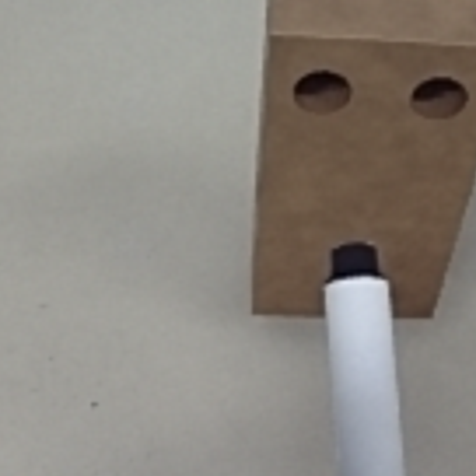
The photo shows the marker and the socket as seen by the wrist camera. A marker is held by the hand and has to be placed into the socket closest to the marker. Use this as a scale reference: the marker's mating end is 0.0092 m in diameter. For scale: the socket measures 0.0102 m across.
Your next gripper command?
Tilt the marker's back end 22° nearer to the camera, pivoting on its leading end. Shift the marker 3.3 mm to the left and 2.0 mm further from the camera. Then push it straight in.
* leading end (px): [353, 248]
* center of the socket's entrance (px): [322, 93]
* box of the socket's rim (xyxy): [292, 71, 352, 114]
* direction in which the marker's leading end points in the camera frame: [-0.08, -0.98, 0.17]
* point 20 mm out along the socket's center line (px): [327, 177]
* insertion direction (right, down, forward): [-0.05, -0.85, 0.52]

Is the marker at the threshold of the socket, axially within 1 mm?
no
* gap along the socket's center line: 36.2 mm
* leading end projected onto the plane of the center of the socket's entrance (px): [341, 83]
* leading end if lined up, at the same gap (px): [331, 257]
